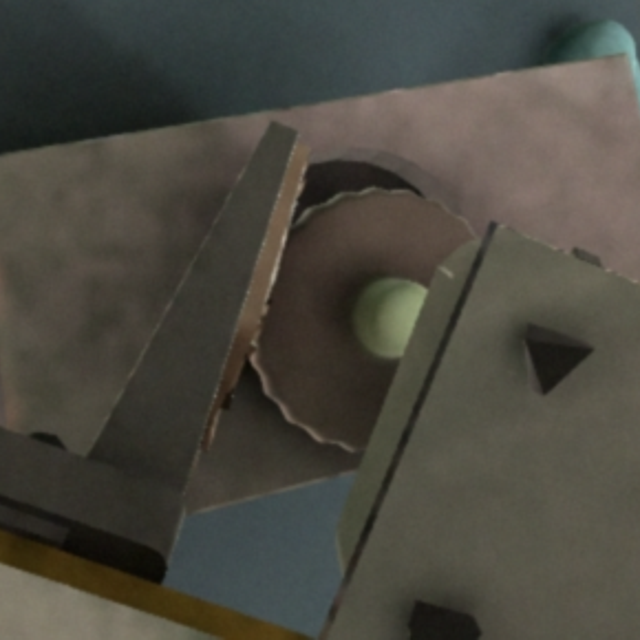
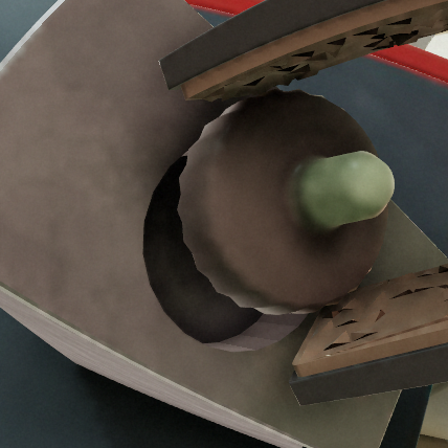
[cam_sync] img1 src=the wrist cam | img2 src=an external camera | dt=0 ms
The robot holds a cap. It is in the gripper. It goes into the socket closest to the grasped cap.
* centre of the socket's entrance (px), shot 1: (356, 272)
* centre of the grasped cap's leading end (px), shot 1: (372, 316)
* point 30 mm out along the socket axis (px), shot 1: (393, 262)
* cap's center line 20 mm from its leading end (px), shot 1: (399, 317)
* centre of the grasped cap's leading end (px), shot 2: (275, 205)
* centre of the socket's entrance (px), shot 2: (245, 242)
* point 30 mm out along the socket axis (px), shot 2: (366, 227)
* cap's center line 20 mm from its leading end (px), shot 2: (355, 186)
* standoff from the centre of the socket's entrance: 4.4 mm
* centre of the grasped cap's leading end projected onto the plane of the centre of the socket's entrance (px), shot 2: (261, 208)
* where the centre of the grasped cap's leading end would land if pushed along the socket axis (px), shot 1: (367, 316)

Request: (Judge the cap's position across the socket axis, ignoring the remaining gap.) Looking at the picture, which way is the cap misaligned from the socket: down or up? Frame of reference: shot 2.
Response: Up

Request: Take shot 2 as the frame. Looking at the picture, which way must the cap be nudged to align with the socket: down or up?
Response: Down

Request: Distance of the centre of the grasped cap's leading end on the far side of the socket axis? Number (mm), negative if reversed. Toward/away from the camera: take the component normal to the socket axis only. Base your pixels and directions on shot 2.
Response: +4.1

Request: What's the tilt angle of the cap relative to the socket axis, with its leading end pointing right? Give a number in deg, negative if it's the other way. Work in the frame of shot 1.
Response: 0

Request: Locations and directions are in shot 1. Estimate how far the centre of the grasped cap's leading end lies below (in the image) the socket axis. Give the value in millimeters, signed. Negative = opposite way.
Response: +6.4

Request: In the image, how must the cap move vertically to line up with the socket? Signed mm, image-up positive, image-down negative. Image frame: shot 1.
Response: +6.4 mm
